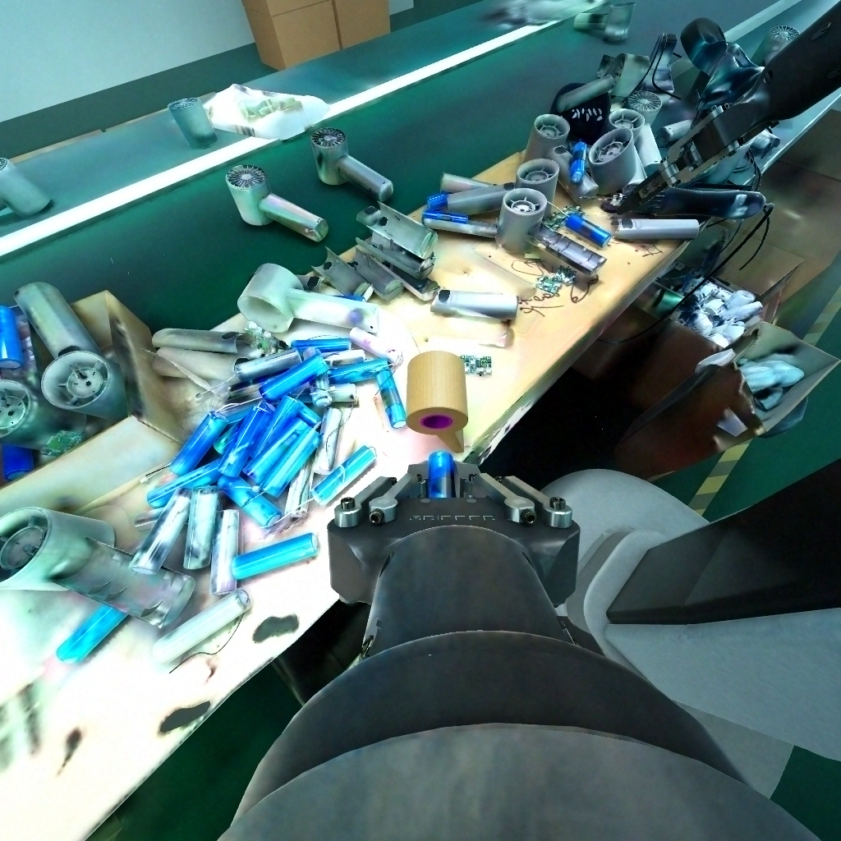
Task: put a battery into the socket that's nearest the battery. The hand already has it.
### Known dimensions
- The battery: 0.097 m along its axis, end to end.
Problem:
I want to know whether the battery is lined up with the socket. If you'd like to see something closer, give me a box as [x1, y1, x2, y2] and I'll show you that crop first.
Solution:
[360, 360, 510, 510]
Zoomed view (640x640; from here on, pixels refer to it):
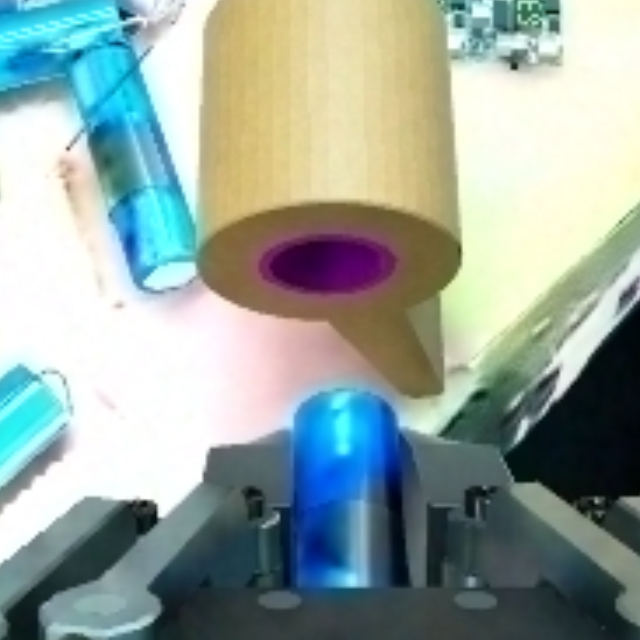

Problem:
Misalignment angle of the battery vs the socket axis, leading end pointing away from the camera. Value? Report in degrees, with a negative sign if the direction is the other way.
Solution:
15
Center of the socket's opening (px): (328, 267)
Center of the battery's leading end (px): (344, 417)
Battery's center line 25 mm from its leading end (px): (348, 547)
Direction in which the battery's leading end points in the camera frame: [0.02, -0.75, 0.66]
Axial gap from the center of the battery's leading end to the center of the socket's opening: 30.3 mm
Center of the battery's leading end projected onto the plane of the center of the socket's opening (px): (341, 258)
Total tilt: 15°
